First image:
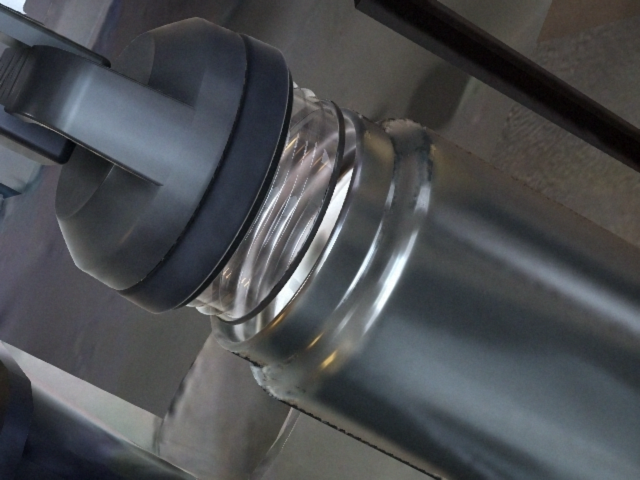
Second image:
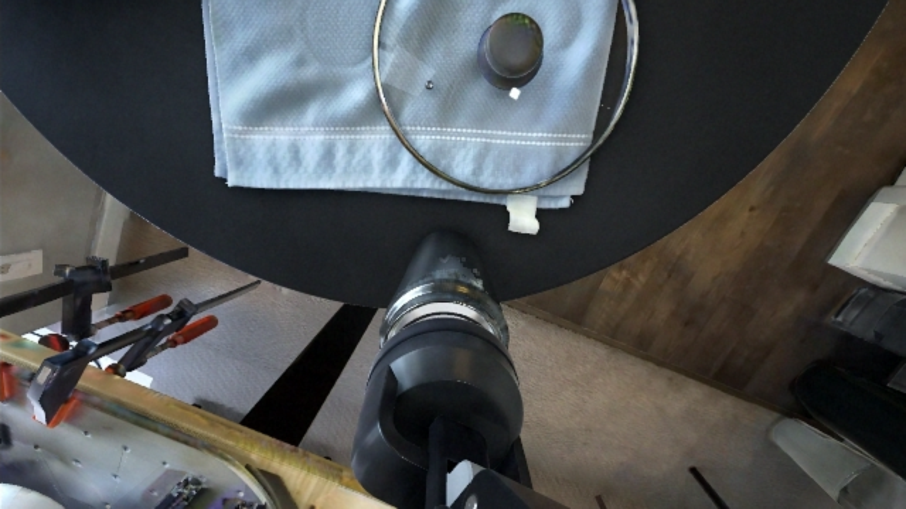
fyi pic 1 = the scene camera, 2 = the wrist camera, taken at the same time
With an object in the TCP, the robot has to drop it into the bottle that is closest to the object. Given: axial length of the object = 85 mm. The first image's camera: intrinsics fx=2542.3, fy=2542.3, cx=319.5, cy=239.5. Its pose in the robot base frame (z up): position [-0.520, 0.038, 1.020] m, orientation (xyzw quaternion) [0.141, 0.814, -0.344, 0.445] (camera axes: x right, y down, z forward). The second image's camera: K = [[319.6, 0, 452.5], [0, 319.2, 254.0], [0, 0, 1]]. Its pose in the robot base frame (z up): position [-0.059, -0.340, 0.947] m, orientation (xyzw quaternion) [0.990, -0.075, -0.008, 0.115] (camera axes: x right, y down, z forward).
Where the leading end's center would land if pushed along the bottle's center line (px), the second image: [442, 362]
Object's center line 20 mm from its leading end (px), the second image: [443, 384]
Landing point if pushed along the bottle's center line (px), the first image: [286, 216]
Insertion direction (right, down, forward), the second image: [0.00, -0.23, 0.97]
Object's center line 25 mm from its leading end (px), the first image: [203, 175]
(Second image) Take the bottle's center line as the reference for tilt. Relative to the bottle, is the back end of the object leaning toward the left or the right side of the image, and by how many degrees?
Toward the right side, 2 degrees
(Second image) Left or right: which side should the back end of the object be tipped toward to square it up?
Left
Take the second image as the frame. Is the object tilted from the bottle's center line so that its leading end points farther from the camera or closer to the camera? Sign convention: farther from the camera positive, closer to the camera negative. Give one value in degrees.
0
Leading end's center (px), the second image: [442, 363]
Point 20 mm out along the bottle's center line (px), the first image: [222, 194]
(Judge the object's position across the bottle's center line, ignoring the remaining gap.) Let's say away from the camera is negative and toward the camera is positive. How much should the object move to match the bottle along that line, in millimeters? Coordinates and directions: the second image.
+3.3 mm
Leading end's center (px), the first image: [281, 214]
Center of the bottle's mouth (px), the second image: [443, 357]
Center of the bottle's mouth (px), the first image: [283, 226]
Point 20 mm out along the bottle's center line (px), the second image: [442, 377]
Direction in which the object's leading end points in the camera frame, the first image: [0.84, 0.42, 0.34]
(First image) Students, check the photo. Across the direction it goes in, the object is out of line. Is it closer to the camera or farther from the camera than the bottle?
Farther
